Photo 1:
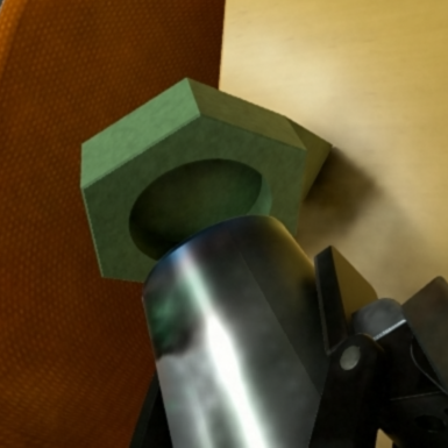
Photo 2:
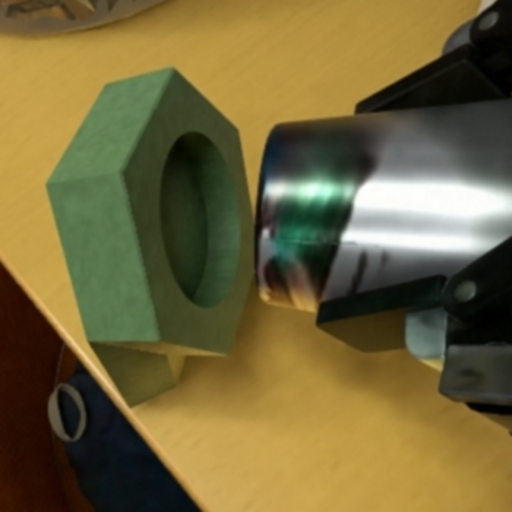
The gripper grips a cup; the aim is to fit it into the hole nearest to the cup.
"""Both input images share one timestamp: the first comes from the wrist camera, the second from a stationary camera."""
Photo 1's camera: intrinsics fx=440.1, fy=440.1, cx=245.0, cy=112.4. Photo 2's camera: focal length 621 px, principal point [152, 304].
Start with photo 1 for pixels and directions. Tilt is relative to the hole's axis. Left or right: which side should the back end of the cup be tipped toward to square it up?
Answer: Left
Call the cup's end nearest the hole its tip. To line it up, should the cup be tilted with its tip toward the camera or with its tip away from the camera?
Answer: Tilt it 12.9° with its tip away from the camera.
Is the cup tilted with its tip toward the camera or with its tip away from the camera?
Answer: It's tilted 12.9° with its tip toward the camera.
